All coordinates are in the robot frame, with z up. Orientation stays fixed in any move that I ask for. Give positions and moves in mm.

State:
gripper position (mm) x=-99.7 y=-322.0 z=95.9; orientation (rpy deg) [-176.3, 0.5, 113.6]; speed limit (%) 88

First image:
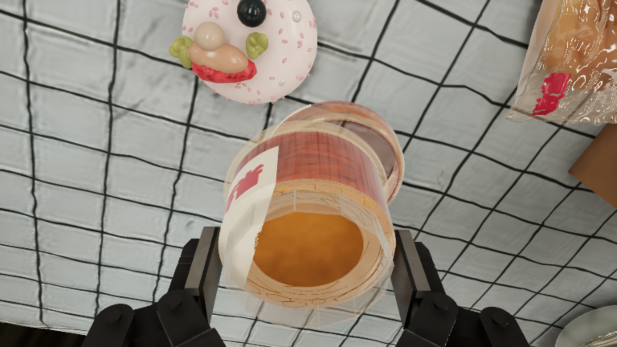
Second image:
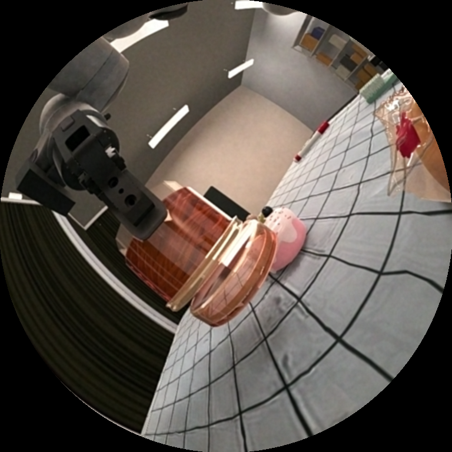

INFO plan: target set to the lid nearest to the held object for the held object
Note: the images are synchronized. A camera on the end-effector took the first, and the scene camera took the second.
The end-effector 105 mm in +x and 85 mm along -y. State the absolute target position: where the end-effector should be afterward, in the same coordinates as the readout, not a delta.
x=5.3 y=-407.0 z=95.9

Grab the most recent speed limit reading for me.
88%
